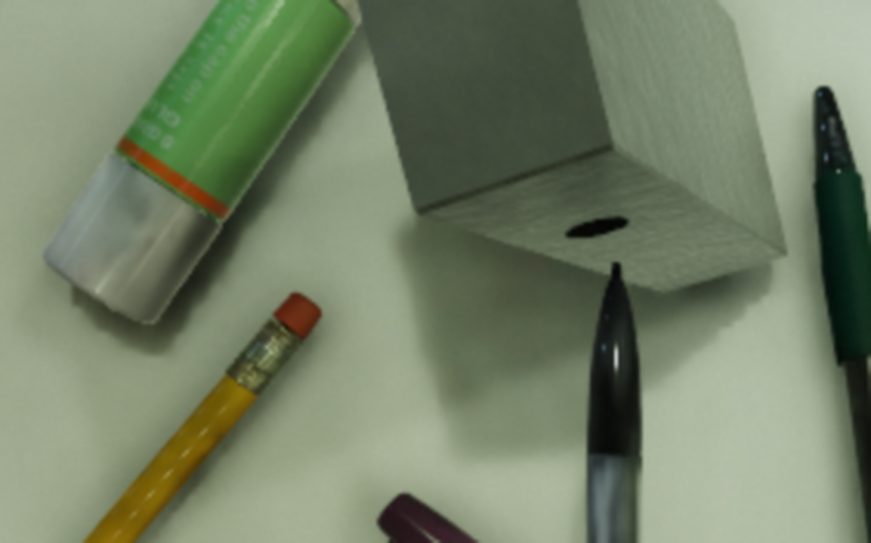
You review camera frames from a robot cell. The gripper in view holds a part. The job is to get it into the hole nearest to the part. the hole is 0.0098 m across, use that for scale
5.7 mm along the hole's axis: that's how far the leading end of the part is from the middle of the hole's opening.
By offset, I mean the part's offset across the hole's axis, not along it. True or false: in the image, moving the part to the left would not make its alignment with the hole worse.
True
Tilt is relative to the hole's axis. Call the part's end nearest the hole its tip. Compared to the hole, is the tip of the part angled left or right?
Right.
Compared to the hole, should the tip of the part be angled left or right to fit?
Left.
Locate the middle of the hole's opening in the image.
(597, 228)
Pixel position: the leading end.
(616, 263)
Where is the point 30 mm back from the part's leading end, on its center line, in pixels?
(614, 465)
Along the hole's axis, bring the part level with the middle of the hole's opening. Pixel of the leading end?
(607, 224)
